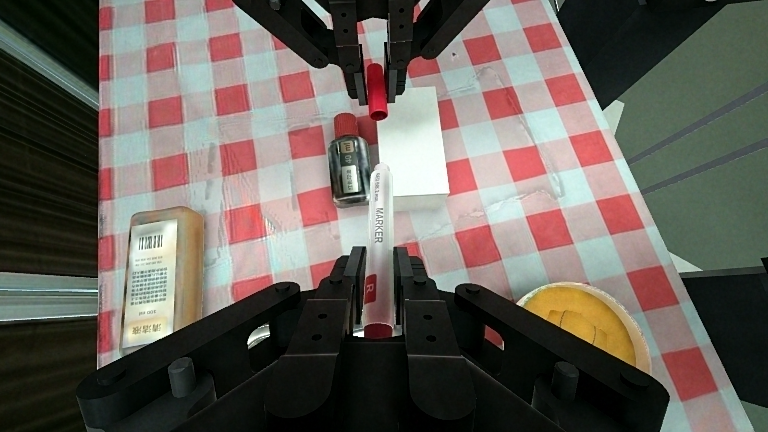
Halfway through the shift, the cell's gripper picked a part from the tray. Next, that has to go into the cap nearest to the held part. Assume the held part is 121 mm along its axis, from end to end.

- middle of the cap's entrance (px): [378, 115]
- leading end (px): [382, 162]
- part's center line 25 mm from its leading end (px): [381, 188]
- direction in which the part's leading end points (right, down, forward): [0.01, -0.76, 0.65]
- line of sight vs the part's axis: 39.5°
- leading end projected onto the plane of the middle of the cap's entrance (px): [378, 115]
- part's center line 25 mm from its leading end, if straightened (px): [385, 197]

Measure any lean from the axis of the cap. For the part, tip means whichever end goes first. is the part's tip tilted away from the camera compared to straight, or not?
yes

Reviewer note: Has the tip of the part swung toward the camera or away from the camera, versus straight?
The tip has swung 26.0° away from the camera.

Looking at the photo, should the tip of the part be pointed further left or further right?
It should be pointed further left.

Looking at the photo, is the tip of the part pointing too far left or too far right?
It's pointing too far right.
